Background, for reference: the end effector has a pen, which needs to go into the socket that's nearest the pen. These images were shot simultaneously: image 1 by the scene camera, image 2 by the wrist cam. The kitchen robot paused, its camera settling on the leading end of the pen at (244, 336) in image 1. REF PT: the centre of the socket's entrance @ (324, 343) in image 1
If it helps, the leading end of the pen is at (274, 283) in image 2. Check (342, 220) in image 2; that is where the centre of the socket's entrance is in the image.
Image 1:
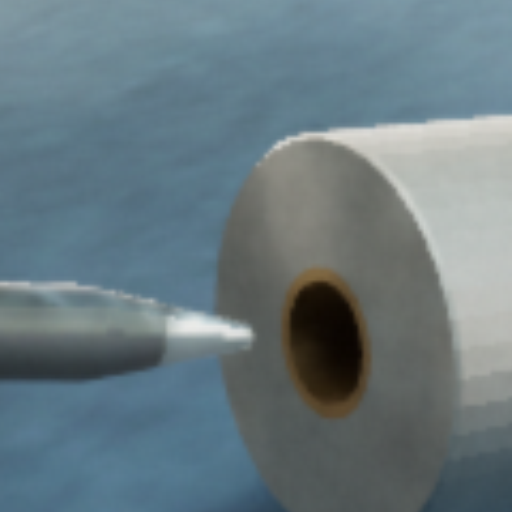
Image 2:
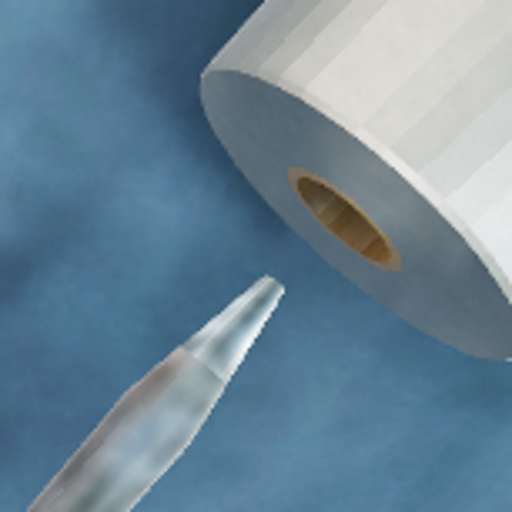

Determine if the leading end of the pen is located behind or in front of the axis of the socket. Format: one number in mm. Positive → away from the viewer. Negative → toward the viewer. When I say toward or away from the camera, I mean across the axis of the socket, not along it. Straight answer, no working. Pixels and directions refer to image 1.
0
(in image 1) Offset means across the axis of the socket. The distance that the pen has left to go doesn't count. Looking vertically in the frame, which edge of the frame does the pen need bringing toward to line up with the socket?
The bottom edge
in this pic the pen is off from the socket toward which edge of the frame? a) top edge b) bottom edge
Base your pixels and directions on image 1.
a
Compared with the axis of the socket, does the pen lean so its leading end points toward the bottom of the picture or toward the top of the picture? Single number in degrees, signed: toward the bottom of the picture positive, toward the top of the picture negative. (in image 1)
8
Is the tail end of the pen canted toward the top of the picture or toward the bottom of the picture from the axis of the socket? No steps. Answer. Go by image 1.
up
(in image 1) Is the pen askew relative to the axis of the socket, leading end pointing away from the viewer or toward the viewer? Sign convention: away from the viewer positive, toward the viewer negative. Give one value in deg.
5
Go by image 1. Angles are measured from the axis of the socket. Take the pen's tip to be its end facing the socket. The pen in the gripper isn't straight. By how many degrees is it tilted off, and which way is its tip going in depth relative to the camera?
5°, tip away from the camera
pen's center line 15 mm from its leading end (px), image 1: (127, 334)
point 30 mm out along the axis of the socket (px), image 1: (83, 382)
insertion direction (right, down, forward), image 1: [0.82, -0.12, 0.56]
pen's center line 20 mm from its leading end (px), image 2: (159, 415)
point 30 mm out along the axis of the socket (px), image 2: (150, 402)
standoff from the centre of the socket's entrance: 10 mm
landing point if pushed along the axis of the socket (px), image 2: (345, 216)
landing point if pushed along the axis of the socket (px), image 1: (320, 324)
